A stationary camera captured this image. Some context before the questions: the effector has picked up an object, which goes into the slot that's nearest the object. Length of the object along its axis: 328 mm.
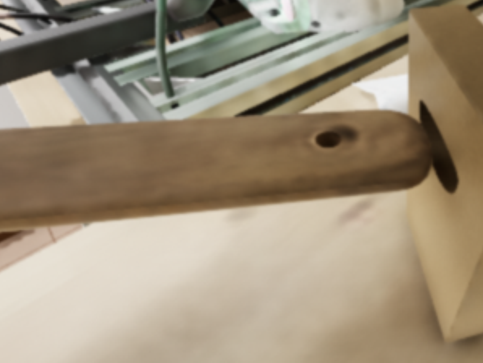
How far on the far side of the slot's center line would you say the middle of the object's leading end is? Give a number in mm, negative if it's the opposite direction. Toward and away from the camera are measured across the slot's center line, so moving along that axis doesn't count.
+0.4
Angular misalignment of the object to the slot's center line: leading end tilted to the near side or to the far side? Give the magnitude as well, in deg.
far side, 5°
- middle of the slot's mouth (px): (435, 148)
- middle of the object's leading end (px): (424, 148)
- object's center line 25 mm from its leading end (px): (326, 156)
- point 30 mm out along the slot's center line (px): (320, 167)
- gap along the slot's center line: 2.9 mm
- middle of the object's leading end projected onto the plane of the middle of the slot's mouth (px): (434, 146)
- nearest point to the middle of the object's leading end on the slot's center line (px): (424, 150)
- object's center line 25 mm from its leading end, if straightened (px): (328, 164)
